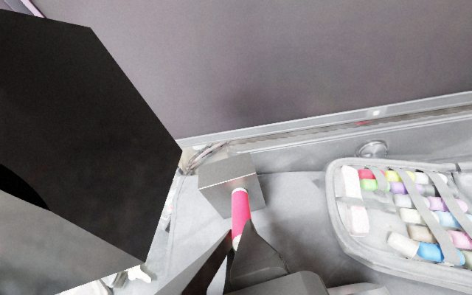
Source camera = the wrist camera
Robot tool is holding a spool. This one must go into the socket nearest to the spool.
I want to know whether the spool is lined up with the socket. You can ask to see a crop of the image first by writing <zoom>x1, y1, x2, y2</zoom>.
<zoom>190, 140, 290, 240</zoom>
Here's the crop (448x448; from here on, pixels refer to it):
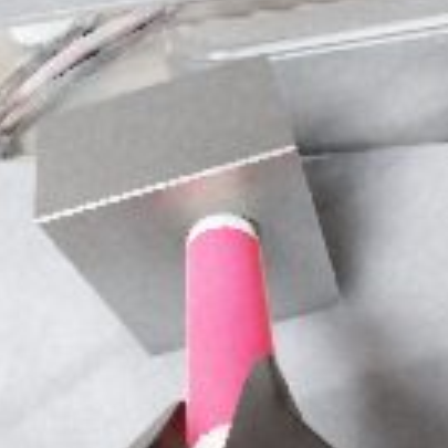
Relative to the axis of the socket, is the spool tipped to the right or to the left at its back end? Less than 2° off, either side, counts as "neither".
left
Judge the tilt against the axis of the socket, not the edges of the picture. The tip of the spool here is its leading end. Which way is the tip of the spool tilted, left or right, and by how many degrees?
Right, 4.3 degrees
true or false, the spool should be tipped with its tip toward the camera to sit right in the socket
true
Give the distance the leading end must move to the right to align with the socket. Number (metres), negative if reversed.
+0.0003
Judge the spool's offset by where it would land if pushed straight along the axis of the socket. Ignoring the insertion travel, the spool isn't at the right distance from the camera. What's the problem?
It's too close to the camera.
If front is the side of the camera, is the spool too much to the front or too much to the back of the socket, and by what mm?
Too much to the front, 8.4 mm.
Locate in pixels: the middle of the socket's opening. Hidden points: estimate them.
(223, 238)
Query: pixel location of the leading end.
(222, 239)
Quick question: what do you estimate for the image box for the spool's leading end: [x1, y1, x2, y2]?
[187, 213, 256, 265]
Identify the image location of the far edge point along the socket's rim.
(227, 259)
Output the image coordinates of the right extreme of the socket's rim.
(263, 231)
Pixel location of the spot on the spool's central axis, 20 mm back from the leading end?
(227, 305)
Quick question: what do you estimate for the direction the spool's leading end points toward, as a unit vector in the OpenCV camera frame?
[-0.03, -0.45, 0.89]
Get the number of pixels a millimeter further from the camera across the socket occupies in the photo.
2.0
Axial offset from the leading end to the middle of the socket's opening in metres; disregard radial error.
0.0051 m
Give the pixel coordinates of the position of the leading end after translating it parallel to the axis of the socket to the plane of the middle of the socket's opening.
(218, 221)
